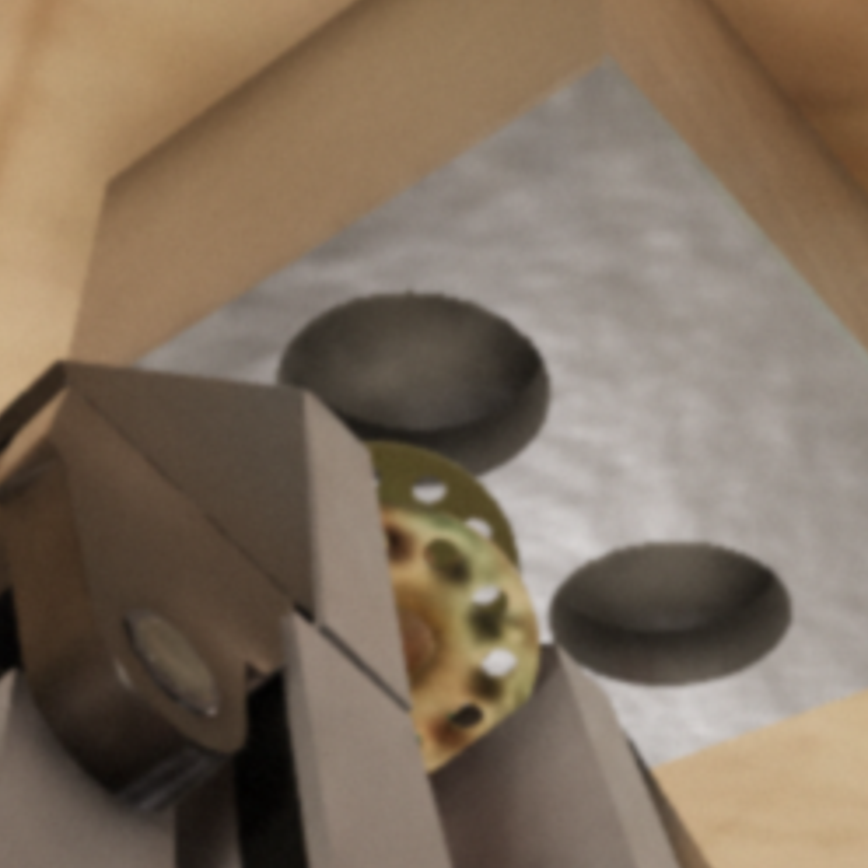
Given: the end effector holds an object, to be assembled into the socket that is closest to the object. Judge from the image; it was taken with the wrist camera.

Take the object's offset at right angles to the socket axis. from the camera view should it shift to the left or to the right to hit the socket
to the right
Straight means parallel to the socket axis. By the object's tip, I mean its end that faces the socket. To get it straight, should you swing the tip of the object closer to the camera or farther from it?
closer
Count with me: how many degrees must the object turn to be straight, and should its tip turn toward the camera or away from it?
25 degrees, toward the camera.
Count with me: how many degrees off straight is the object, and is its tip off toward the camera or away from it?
25 degrees, away from the camera.
